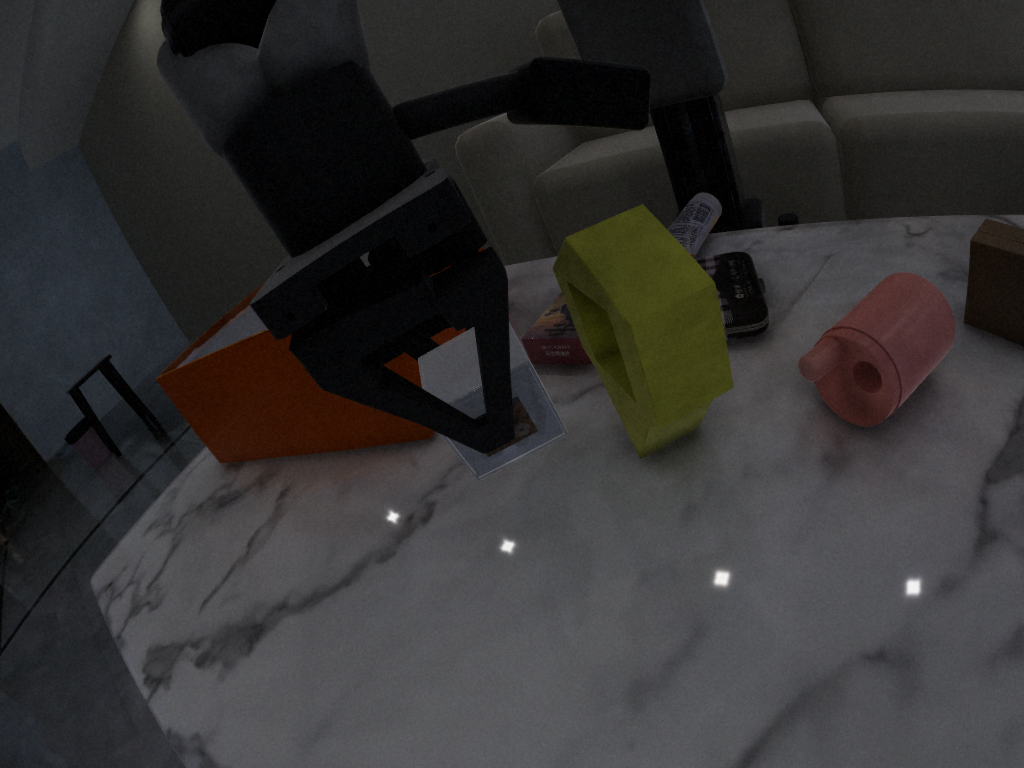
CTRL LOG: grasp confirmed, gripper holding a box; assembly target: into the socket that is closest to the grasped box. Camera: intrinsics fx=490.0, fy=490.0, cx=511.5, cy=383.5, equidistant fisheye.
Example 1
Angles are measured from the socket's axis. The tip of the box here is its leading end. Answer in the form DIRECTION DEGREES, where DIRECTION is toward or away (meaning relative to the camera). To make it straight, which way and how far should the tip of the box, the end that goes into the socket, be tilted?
away 5
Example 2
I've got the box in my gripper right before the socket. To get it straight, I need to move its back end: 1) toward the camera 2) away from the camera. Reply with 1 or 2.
1
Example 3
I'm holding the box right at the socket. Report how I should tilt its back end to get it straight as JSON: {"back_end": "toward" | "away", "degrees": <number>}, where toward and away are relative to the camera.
{"back_end": "toward", "degrees": 5}
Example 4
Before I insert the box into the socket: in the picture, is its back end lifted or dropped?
Dropped
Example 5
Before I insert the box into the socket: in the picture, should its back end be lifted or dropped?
Lifted
